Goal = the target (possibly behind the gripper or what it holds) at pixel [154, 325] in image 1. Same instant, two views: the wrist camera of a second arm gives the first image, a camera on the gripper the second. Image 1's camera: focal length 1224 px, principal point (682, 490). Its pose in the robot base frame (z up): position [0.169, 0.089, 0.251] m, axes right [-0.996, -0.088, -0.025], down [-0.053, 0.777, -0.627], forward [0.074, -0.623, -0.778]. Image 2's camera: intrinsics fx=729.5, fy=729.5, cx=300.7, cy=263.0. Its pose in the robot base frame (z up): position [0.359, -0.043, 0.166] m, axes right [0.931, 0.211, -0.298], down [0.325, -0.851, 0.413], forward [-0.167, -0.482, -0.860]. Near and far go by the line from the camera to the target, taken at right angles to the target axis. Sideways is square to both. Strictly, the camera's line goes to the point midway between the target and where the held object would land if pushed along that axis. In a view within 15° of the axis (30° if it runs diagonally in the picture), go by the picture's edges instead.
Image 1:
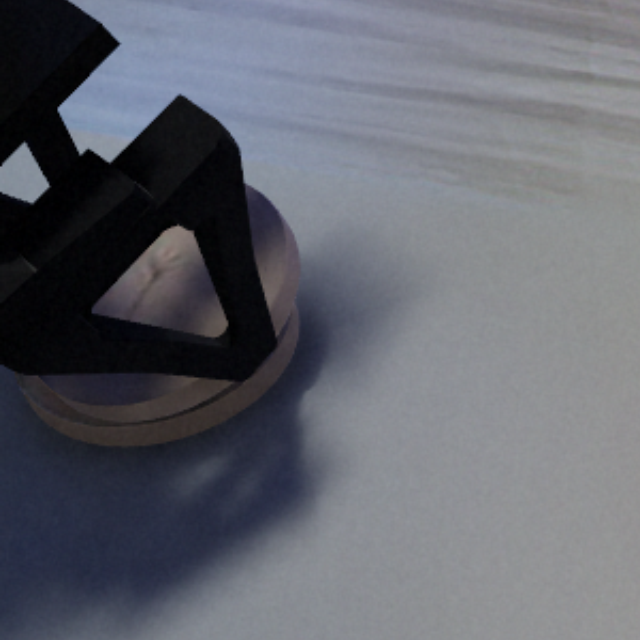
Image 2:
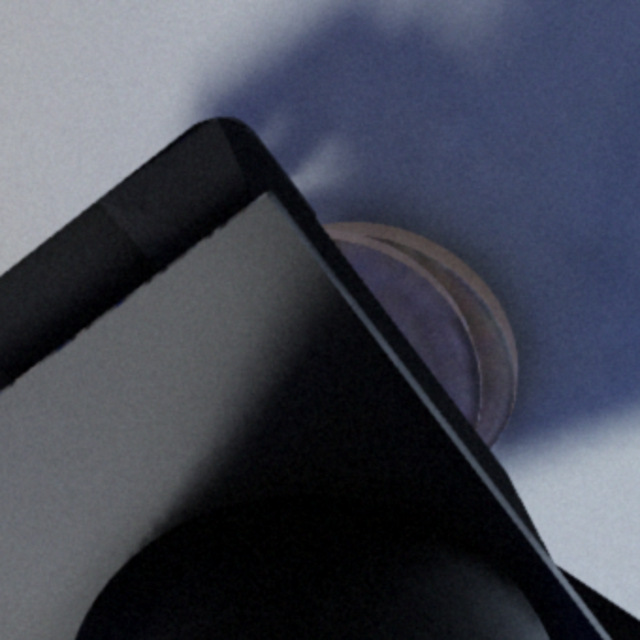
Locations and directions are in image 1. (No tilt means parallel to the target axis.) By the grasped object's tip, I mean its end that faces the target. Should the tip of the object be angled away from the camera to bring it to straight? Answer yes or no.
no

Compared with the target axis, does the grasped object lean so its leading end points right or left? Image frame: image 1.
Right

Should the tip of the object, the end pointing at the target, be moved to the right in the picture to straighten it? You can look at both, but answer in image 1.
No

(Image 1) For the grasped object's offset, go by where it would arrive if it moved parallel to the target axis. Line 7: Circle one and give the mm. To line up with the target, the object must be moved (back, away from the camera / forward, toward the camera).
Back, away from the camera, 5.7 mm

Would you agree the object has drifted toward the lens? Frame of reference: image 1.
Yes
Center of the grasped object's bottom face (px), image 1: (171, 302)
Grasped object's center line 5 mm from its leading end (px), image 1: (161, 292)
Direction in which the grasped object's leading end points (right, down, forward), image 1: [0.20, 0.46, 0.87]
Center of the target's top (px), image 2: (359, 372)
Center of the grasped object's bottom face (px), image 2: (317, 379)
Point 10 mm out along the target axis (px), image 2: (350, 394)
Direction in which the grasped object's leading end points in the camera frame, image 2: [0.10, -0.28, 0.96]
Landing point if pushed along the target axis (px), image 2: (328, 359)
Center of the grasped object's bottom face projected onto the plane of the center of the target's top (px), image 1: (183, 328)

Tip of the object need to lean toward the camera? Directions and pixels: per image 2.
Yes

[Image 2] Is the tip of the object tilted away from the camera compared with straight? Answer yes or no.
yes
